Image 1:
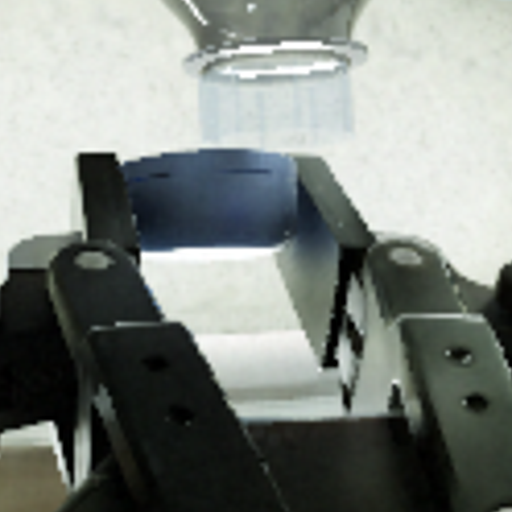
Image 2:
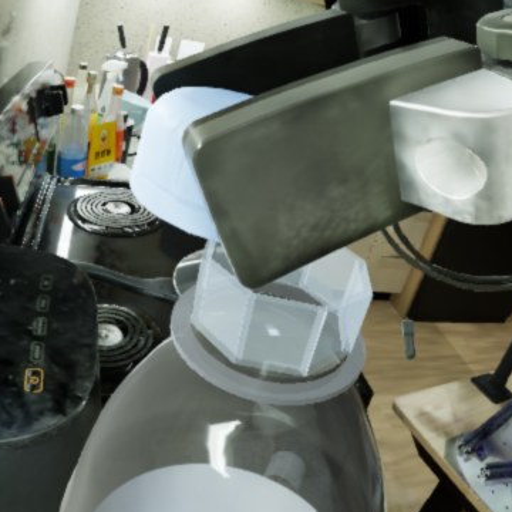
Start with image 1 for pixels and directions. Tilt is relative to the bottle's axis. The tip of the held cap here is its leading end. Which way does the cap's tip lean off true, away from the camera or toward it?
Away
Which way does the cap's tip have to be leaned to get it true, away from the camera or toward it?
Toward
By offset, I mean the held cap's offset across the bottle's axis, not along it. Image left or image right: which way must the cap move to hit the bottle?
Image right
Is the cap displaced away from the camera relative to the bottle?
Yes
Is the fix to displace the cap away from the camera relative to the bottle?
No
